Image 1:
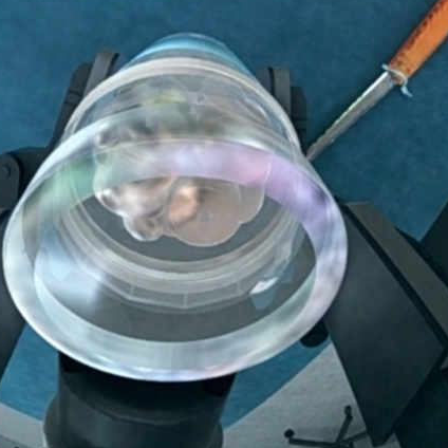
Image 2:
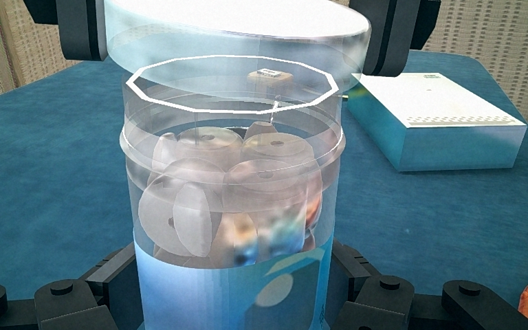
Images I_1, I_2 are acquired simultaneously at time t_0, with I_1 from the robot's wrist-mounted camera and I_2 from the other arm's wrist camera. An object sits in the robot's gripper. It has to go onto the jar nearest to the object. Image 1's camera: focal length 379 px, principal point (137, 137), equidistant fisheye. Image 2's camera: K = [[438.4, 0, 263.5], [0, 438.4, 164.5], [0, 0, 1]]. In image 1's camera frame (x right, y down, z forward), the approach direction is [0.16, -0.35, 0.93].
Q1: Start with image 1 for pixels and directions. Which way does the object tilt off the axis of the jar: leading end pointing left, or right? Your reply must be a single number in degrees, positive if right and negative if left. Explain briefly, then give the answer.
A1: Leading end at (175, 253)
10 mm back along its center line: (176, 295)
If it were straight, that would be at (170, 291)
The difference has a component of 6.2 px right
At about 6.41 px/mm, that's 6.2 / 6.41 = 1.0 mm
Its tail end leans asin(1.0 / 10) = 6° that way, so its leading end points left
Final answer: -6

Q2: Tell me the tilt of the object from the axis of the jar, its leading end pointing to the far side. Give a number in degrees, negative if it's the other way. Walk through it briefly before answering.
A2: If it were straight, the object would be seen about 38° from end-on
It's seen about 42° from end-on
Its tail end leans 42 - 38 = 4° to the far side, so its leading end points to the near side
Final answer: -4

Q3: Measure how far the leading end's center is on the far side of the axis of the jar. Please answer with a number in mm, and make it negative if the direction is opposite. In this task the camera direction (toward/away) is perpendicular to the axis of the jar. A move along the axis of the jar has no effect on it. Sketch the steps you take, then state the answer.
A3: Image 1: leading end at (175, 253), jar at (178, 217)
Image 2: leading end at (238, 52), jar at (237, 76)
Let g be the gap along the axis, d the offset away from image 1's camera, and s the offset to the right in image 1
s ≈ 0.2 mm
In image 1 it looks 6.4 mm out along the axis: 0.54 g + 0.84 d = 6.4
In image 2 it looks 5.4 mm out along the axis: 0.96 g - 0.27 d + 0.01 s = 5.4
Solving: g = 6.6 mm, d = 3.4 mm
Final answer: 3.4
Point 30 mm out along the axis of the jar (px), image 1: (162, 344)
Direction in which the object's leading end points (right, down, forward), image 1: [0.06, -0.41, 0.91]
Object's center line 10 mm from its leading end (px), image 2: (242, 6)
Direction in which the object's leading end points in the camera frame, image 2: [-0.12, 0.86, 0.50]
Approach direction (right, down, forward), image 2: [-0.02, 0.89, 0.45]
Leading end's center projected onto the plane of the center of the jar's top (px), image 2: (238, 81)
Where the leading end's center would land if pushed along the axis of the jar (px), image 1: (177, 232)
